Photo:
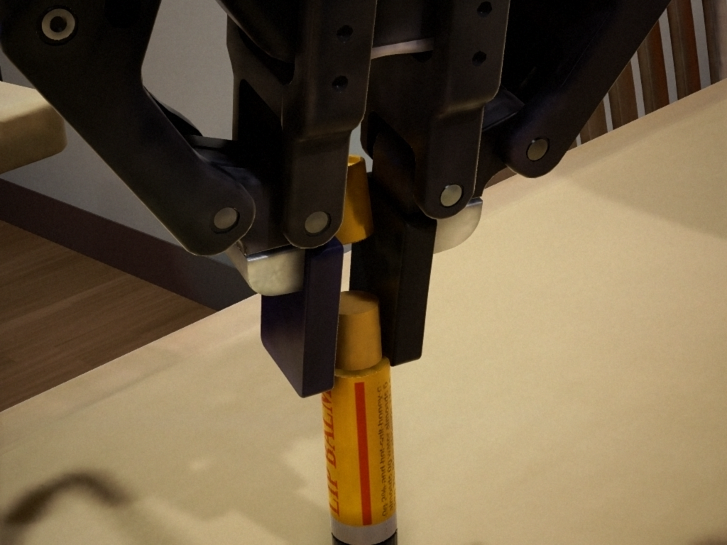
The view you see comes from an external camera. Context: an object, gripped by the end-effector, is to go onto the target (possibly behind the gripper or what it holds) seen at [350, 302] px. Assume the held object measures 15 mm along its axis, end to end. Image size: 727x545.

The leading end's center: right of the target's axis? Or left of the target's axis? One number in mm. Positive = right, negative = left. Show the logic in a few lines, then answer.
Leading end at (336, 236), target at (350, 302)
Gap along the axis ≈ 13.6 mm
Pushed straight on, it lands at (340, 297)
Its miss has a component of 10.1 px left
Scale that way ≈ 4.86 px/mm
Offset = 10.1 / 4.86 = 2.1 mm
=> -2.1

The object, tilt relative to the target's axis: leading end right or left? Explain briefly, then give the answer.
Leading end at (336, 236)
10 mm back along its center line: (330, 188)
If it were straight, that would be at (333, 190)
The difference has a component of 3.4 px left
At about 5.02 px/mm, that's 3.4 / 5.02 = 0.7 mm
Its top leans asin(0.7 / 10) = 4° that way, so its leading end points right
=> Right

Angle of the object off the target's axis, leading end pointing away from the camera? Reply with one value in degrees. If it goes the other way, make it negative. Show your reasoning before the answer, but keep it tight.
Leading end at (336, 236)
10 mm back along its center line: (330, 188)
If it were straight, that would be at (333, 190)
The difference has a component of 2.3 px farther from the camera
At about 1.72 px/mm, that's 2.3 / 1.72 = 1.3 mm
Its top leans asin(1.3 / 10) = 7° that way, so its leading end points closer to the camera
=> -7

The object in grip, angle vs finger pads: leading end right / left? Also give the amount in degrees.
Unclear from this view: probably between 33° left and 47° right. A closer look or another angle would help.

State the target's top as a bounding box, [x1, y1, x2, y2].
[323, 290, 378, 314]

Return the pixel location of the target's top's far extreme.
(350, 290)

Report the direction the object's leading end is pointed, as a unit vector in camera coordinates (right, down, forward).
[0.12, 0.95, 0.28]

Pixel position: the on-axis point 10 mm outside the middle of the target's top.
(348, 257)

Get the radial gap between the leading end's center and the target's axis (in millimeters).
3.2 mm
